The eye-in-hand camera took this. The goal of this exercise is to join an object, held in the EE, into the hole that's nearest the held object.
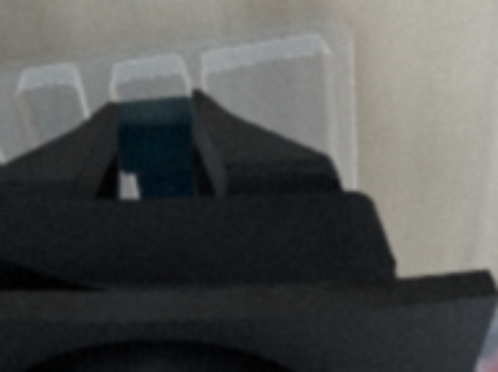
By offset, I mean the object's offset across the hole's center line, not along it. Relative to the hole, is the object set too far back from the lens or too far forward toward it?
Too far forward toward the lens, 2 mm.
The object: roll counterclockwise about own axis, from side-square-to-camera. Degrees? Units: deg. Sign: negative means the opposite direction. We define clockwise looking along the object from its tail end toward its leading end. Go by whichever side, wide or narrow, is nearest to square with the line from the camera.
-1
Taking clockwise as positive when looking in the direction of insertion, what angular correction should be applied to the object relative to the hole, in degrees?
-6°
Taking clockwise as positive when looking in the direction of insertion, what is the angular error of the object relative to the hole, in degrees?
6°
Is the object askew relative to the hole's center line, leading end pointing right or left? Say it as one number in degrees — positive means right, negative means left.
-1
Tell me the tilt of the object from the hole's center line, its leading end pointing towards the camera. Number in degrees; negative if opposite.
+9
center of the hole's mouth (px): [154, 112]
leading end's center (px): [154, 122]
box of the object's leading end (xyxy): [113, 91, 192, 151]
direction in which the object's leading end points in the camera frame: [-0.12, -0.59, 0.80]
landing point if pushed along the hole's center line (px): [152, 106]
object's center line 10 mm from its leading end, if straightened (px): [156, 145]
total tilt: 9°
